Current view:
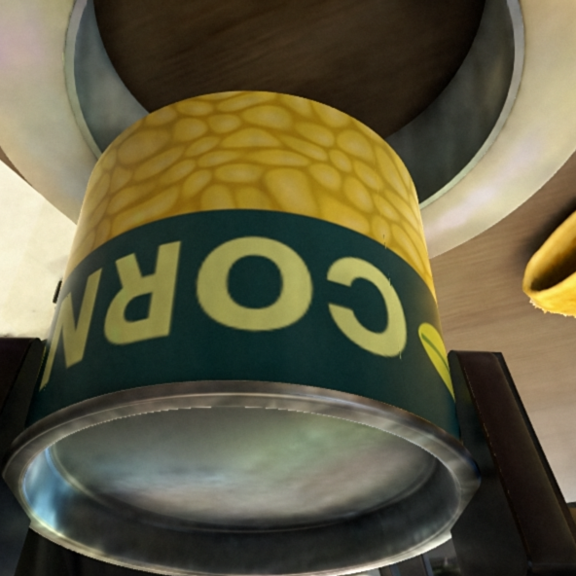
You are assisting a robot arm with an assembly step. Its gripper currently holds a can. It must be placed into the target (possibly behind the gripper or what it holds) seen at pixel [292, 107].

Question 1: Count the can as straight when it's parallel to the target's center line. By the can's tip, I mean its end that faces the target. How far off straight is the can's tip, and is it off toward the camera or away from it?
4.6°, away from the camera
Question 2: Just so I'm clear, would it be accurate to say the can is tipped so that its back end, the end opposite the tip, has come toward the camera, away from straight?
Yes
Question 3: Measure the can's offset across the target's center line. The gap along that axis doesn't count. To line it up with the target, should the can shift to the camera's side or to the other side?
the camera's side
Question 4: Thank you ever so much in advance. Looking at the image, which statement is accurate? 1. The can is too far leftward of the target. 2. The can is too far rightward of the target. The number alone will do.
1
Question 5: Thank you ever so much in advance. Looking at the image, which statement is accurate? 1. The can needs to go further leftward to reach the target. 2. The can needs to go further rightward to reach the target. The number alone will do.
2
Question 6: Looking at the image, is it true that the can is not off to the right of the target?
Yes
